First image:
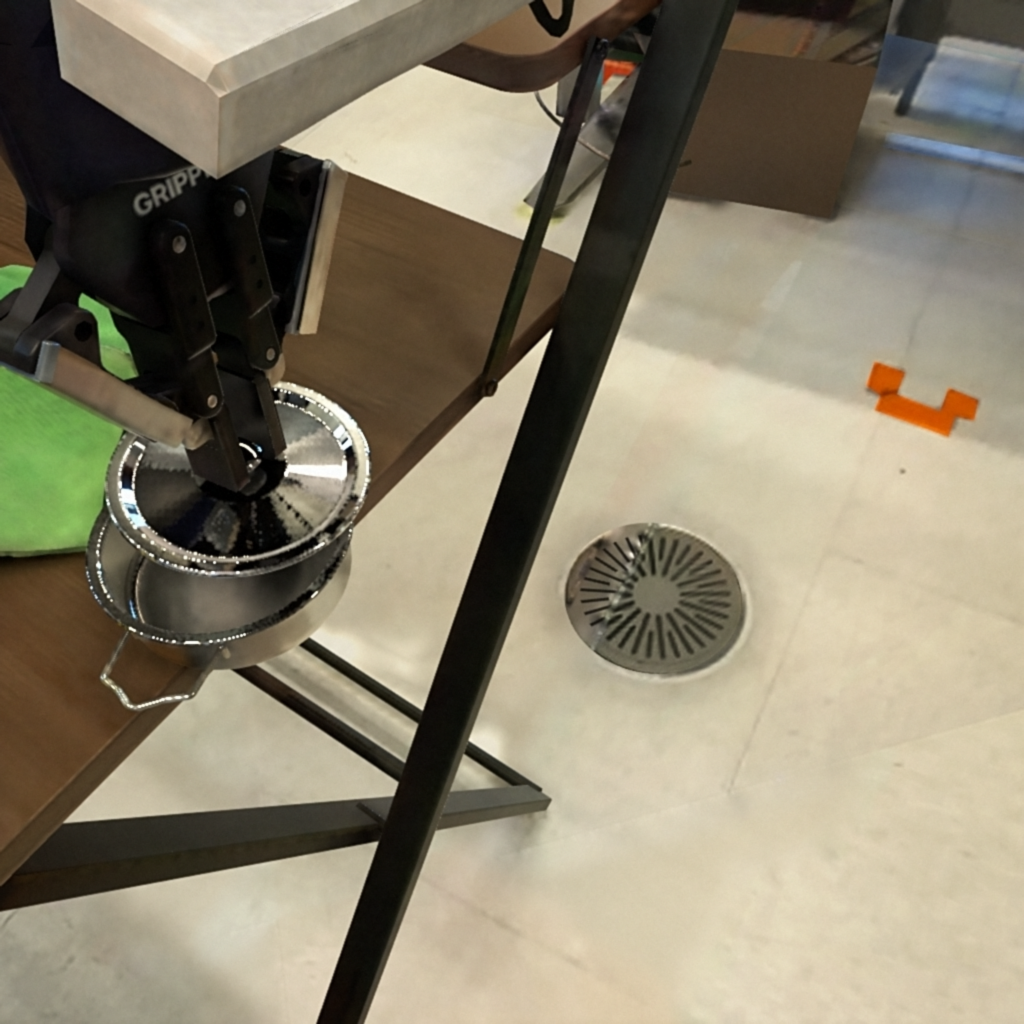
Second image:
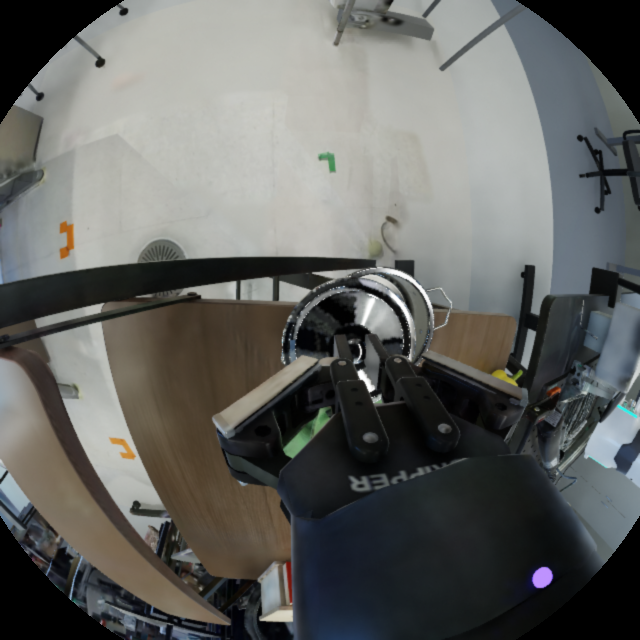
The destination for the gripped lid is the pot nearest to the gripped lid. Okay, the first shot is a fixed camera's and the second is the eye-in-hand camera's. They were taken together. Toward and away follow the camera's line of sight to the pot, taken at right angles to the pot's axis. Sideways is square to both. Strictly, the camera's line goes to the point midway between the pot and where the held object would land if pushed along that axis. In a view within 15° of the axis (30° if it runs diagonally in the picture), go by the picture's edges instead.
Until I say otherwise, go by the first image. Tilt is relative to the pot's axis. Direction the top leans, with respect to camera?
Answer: Toward the camera.

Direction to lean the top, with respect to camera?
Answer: Away from the camera.

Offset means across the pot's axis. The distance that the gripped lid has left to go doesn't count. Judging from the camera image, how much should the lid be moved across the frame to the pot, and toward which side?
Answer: 14.8 mm toward the left

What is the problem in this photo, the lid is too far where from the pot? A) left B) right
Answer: B

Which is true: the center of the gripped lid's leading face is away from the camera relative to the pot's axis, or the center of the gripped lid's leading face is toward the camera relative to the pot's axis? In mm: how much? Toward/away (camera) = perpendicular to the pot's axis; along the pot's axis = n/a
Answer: away, 17.7 mm

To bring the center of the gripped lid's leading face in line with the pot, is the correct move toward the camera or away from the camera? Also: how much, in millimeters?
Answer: toward, 17.7 mm

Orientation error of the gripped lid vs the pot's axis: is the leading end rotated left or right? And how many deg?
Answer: left, 6°
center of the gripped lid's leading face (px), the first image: x=242, y=474
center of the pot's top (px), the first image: x=221, y=528
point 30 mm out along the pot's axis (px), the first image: x=198, y=476
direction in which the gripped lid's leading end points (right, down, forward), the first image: [-0.08, 0.61, 0.78]
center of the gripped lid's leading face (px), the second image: x=351, y=347
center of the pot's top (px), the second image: x=378, y=333
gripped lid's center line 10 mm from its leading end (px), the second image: x=354, y=351
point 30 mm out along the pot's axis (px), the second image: x=394, y=349
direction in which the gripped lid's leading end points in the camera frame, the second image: [-0.09, -0.18, 0.98]
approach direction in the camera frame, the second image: [-0.15, -0.28, 0.95]
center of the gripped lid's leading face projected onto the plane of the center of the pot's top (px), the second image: x=349, y=344
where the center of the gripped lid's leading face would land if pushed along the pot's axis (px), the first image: x=245, y=482

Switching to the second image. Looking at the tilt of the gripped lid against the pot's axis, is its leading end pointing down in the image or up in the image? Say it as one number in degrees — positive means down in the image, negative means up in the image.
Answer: 6
